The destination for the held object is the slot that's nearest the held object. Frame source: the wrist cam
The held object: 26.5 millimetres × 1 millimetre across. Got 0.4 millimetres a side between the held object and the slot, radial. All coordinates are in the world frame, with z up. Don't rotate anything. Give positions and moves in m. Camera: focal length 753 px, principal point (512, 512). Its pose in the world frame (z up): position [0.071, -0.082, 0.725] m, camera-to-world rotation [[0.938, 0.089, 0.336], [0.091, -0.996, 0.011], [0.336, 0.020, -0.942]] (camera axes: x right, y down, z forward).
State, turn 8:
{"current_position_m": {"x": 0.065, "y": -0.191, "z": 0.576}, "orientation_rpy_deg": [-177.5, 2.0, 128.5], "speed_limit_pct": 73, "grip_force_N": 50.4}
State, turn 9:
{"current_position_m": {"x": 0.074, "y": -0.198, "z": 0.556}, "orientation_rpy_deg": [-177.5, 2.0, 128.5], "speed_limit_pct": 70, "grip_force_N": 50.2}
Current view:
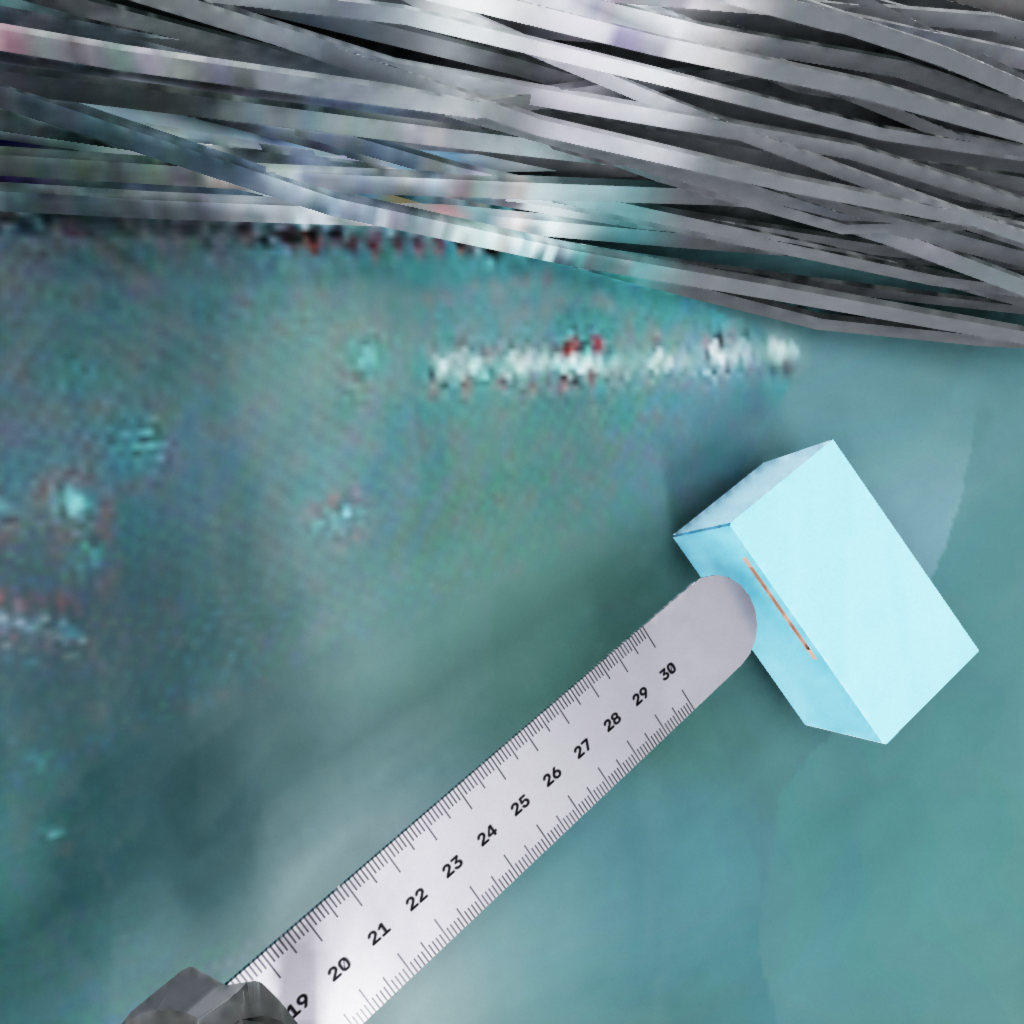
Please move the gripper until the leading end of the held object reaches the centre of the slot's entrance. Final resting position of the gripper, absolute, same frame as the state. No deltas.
{"x": 0.080, "y": -0.200, "z": 0.562}
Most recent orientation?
[-177.5, 2.0, 128.5]
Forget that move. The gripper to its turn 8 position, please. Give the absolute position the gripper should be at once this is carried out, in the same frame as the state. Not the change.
{"x": 0.065, "y": -0.191, "z": 0.576}
